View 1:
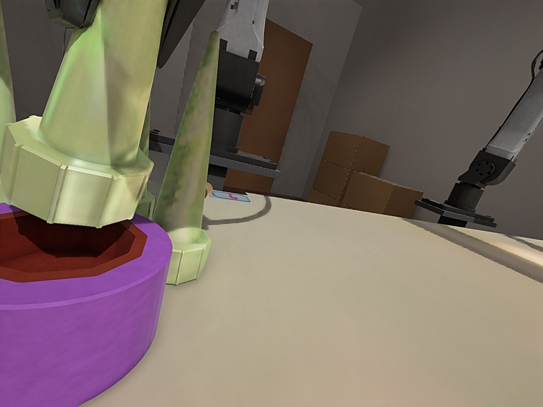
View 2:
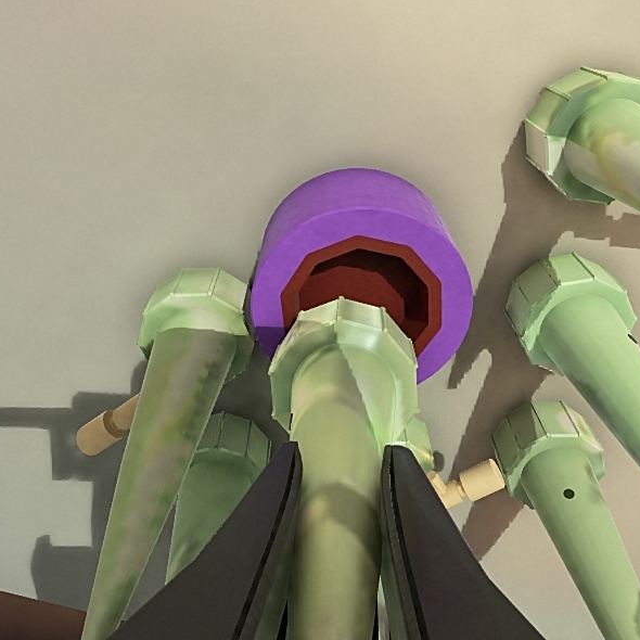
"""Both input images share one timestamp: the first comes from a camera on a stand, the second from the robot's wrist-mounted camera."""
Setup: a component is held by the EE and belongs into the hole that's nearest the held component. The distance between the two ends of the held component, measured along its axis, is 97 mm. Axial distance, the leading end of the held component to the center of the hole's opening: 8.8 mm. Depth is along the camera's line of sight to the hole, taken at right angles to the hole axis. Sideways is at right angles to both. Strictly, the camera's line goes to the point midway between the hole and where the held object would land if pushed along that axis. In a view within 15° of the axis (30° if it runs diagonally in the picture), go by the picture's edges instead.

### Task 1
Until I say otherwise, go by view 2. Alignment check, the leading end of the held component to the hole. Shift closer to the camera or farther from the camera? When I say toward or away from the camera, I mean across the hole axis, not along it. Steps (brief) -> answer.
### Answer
View 2: leading end at (345, 363), hole at (362, 311)
View 1: leading end at (77, 193), hole at (64, 236)
Let g be the gap along the axis, d the offset away from view 2's camera, and s the offset to the right in view 2
s ≈ -5.1 mm
In view 2 it looks 11.3 mm out along the axis: 0.52 g + 0.85 d + 0.03 s = 11.3
In view 1 it looks 12.1 mm out along the axis: 0.89 g + 0.43 d - 0.15 s = 12.1
Solving: g = 8.8 mm, d = 8.1 mm
Answer: closer
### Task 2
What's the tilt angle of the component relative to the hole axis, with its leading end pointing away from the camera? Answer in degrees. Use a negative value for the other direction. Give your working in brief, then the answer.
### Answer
Leading end at (345, 363)
50 mm back along its center line: (338, 495)
If it were straight, that would be at (358, 559)
The difference has a component of 57.5 px closer to the camera
At about 4.78 px/mm, that's 57.5 / 4.78 = 12.0 mm
Its tail end leans asin(12.0 / 50) = 14° that way, so its leading end points farther from the camera
Answer: 14
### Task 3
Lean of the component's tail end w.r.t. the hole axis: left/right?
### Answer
left
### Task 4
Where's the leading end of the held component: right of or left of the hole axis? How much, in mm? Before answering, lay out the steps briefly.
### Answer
Leading end at (345, 363), hole at (362, 311)
Gap along the axis ≈ 8.8 mm
Pushed straight in, it lands at (344, 341)
Its miss has a component of 20.9 px left
Scale that way ≈ 4.12 px/mm
Offset = 20.9 / 4.12 = 5.1 mm
Answer: 5.1 mm left
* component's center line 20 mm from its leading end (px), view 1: (95, 129)
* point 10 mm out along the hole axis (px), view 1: (67, 200)
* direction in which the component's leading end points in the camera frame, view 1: [-0.48, 0.82, 0.33]
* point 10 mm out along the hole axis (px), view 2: (365, 334)
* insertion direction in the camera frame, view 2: [-0.03, -0.39, 0.92]
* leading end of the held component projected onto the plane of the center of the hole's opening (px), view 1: (75, 222)
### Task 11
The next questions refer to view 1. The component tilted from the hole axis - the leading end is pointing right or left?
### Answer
left
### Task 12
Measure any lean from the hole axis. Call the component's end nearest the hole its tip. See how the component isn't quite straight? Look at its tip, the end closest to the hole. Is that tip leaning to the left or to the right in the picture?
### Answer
Left
